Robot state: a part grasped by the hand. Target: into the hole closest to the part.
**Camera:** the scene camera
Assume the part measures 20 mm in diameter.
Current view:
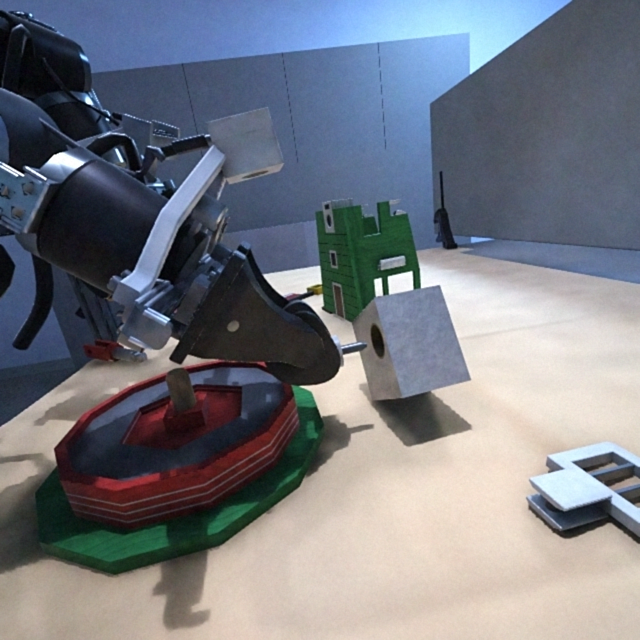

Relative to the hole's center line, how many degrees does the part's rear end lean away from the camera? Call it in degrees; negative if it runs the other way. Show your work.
If it were straight, the part would be seen about 73° from end-on
It's seen about 78° from end-on
Its rear end leans 78 - 73 = 5° away from the camera, so its leading end points toward the camera
=> +5
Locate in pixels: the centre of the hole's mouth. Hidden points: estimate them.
(377, 341)
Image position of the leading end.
(366, 344)
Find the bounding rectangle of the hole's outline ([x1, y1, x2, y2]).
[371, 324, 384, 357]
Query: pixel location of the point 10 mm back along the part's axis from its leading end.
(351, 348)
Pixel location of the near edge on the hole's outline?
(382, 339)
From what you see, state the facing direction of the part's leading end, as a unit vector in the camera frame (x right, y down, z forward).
[0.97, -0.21, 0.10]
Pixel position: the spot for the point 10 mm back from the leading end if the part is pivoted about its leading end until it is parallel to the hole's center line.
(351, 348)
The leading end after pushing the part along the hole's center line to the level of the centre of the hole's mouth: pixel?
(378, 342)
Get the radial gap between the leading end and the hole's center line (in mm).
2.4
